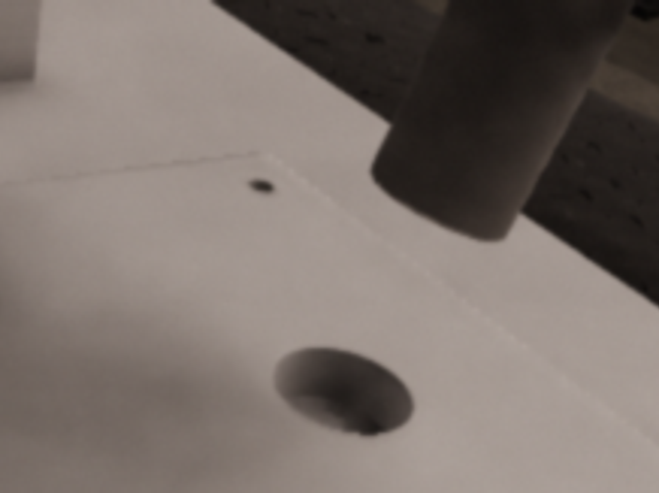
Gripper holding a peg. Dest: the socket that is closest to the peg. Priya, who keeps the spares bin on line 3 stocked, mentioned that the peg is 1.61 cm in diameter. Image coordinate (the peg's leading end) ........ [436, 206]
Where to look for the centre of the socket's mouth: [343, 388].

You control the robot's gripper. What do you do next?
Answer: Tilt the peg's rear end 8 degrees left and 11 degrees toward the camera, pivoting on its leading end. Move the peg 3 mm left. Then slide it straight in.
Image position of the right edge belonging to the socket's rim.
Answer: [412, 411]
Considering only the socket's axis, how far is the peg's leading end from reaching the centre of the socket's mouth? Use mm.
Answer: 24 mm
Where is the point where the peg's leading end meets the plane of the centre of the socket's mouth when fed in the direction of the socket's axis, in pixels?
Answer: [371, 395]
